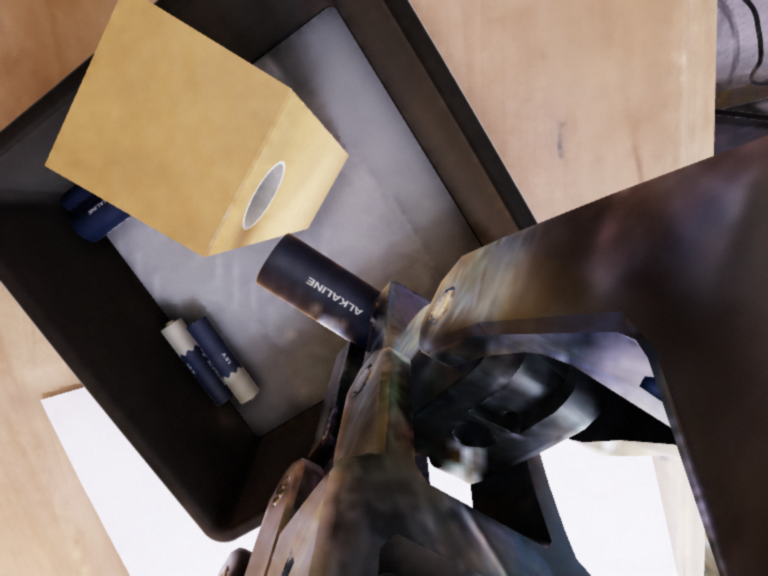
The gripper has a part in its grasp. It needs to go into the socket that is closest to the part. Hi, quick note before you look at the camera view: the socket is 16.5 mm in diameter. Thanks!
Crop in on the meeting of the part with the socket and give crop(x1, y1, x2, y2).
crop(130, 90, 390, 350)
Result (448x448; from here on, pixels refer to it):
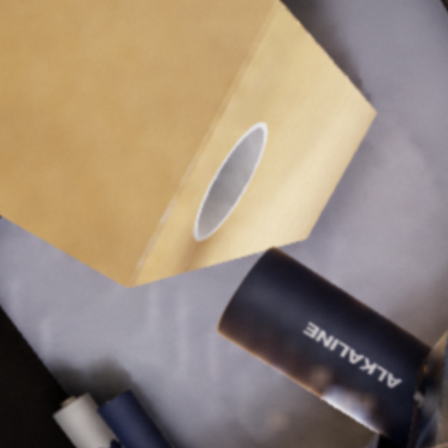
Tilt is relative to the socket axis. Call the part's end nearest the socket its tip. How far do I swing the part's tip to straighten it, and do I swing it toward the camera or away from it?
2°, away from the camera
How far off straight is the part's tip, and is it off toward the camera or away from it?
2°, toward the camera
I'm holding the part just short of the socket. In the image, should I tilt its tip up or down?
Down
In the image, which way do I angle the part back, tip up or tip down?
Tip down
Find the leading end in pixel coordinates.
(244, 288)
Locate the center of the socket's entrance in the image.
(231, 182)
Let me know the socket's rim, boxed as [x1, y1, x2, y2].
[197, 127, 264, 235]
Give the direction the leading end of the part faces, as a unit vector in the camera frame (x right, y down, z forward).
[-0.84, -0.54, -0.11]
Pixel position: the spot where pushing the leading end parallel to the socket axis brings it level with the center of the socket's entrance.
(189, 256)
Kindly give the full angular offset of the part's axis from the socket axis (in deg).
3°
